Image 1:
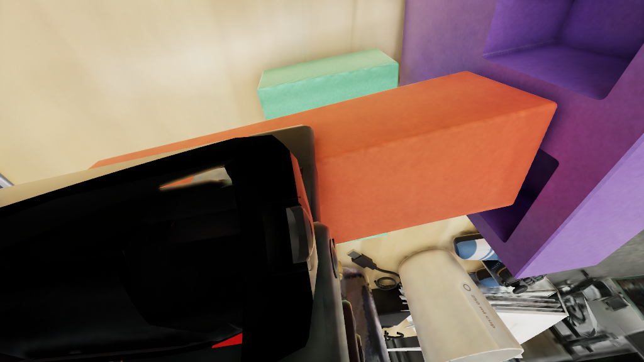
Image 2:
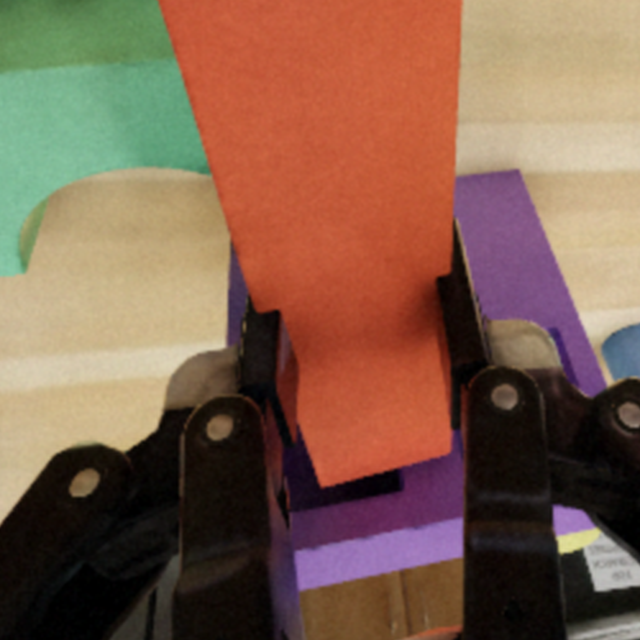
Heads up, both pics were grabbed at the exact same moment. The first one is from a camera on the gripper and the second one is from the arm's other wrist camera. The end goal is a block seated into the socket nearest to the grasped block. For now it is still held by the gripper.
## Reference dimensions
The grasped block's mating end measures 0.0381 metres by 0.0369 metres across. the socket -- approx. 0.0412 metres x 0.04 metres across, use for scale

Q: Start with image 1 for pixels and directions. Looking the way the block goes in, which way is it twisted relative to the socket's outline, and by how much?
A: Counterclockwise, 3.5°

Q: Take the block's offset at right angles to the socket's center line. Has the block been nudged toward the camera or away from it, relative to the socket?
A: Toward it

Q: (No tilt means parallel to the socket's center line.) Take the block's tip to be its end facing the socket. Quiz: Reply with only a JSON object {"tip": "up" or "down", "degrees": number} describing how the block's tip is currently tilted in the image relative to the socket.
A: {"tip": "up", "degrees": 2.3}

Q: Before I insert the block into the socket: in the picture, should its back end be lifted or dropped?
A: Lifted

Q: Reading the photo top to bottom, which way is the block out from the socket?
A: Toward the top

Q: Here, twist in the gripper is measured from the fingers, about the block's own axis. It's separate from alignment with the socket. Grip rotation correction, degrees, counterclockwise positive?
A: -7.5°

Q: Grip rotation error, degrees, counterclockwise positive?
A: +7.5°
